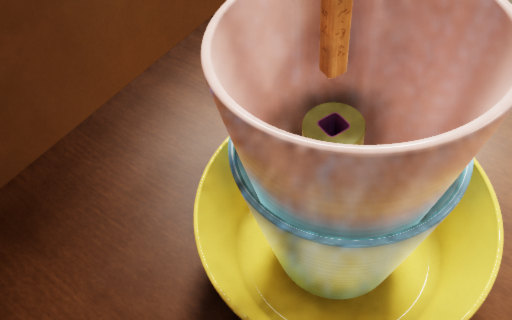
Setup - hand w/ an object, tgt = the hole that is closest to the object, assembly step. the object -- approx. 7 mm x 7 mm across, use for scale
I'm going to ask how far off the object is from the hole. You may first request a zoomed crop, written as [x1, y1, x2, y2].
[200, 0, 410, 210]
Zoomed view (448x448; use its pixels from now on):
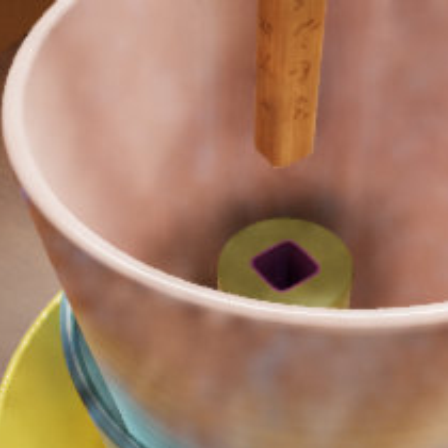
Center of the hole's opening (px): x=284, y=265
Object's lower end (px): x=282, y=150
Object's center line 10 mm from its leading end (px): x=285, y=94
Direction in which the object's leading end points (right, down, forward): [0.12, 0.60, 0.79]
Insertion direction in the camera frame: [0.12, 0.60, 0.79]
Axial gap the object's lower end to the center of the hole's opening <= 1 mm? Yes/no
No
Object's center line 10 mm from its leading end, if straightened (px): x=285, y=94
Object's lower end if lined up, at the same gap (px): x=290, y=172
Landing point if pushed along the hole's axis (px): x=278, y=244
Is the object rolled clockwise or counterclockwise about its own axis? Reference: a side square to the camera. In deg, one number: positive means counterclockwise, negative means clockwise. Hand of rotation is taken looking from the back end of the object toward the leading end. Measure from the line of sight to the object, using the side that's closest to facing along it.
35
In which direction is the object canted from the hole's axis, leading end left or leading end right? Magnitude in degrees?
0°
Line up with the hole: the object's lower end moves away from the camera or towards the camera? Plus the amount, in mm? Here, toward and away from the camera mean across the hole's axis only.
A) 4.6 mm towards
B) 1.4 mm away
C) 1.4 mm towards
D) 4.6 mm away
A
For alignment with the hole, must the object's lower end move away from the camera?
No
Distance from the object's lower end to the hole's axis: 4.8 mm
